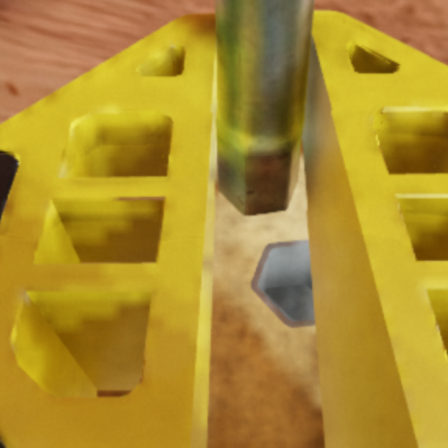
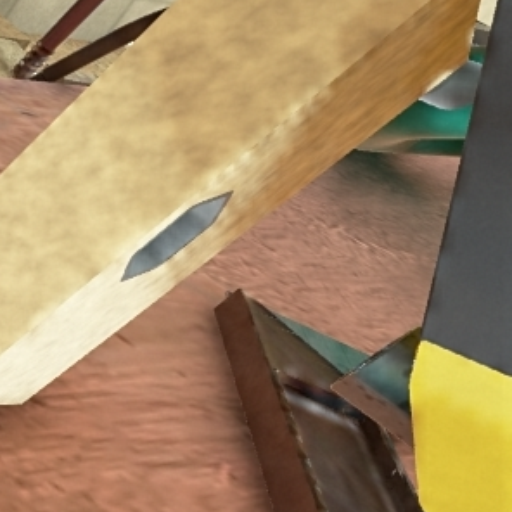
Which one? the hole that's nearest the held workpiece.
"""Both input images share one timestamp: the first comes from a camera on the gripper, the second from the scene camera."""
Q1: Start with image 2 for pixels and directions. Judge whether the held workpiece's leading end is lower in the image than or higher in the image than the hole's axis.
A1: higher
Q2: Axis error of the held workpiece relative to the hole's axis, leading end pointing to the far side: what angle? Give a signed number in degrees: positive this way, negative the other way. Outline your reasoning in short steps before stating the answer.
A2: If it were straight, the held workpiece would be seen about 88° from end-on
It's seen about 92° from end-on
Its back end leans 92 - 88 = 4° to the far side, so its leading end points to the near side
=> -4
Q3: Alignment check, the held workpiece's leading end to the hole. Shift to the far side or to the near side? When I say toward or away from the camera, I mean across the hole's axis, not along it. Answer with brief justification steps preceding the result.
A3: Image 2: leading end at [372, 356], hole at [174, 238]
Image 1: leading end at [258, 184], hole at [304, 281]
Let g be the gap along the axis, d the offset away from image 2's camera, and s the offset downward in image 2
s ≈ -3.5 mm
In image 2 it looks 27.6 mm out along the axis: 0.97 g + 0.22 d = 27.6
In image 1 it looks -10.2 mm across the axis (right is positive): -1.0 d + 0.06 s = -10.2
Solving: g = 26.2 mm, d = 10.0 mm
=> near side
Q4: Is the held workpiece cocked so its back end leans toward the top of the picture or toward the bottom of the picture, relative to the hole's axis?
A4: up
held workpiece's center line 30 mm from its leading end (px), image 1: [263, 40]
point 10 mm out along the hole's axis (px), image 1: [312, 249]
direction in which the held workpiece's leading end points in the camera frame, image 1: [0.04, 0.69, 0.72]
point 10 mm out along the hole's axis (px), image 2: [233, 285]
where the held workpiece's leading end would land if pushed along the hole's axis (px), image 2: [208, 231]
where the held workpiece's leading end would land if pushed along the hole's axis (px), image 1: [243, 277]
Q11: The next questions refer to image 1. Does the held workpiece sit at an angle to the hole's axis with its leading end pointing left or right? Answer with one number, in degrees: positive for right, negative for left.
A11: +4
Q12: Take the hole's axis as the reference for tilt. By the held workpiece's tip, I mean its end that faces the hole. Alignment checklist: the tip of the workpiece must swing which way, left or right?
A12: left
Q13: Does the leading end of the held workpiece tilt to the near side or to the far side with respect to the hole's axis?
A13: far side
